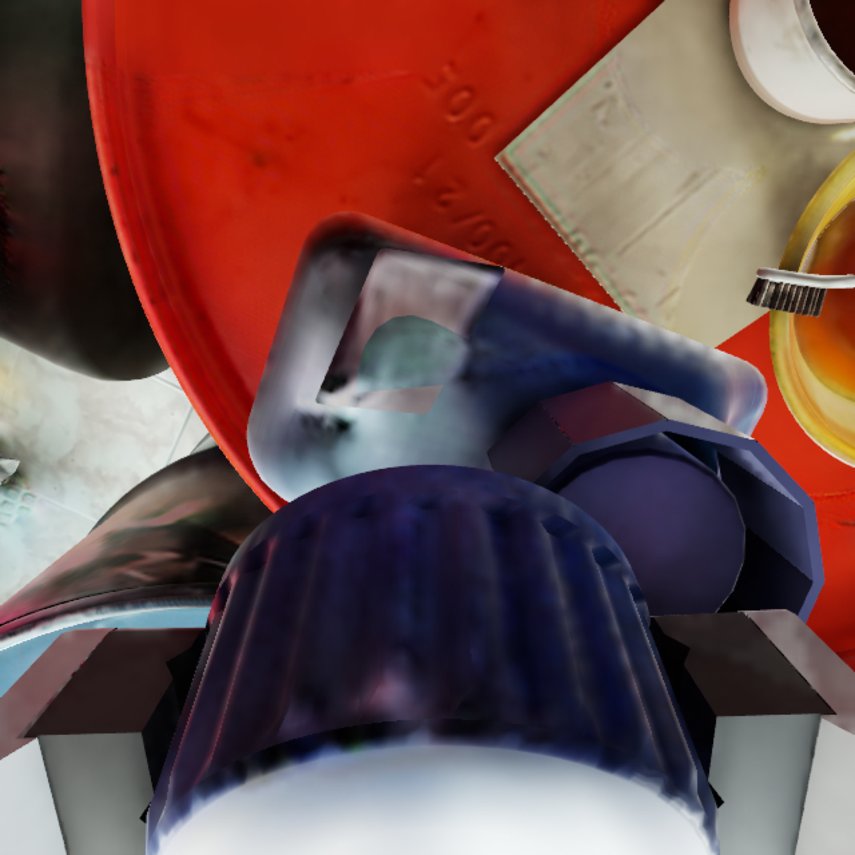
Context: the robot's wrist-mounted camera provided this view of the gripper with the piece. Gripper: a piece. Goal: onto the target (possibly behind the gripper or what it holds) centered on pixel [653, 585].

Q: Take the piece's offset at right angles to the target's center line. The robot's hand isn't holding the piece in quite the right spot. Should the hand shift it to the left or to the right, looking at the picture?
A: It should shift it to the right.
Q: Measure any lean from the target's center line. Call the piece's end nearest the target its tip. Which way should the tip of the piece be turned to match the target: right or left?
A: Left
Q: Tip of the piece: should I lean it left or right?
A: Left.
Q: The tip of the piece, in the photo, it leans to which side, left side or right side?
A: right
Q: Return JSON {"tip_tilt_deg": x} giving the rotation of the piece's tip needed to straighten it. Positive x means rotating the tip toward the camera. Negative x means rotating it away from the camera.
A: {"tip_tilt_deg": -14}
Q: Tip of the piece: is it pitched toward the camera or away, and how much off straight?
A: Toward, 14°
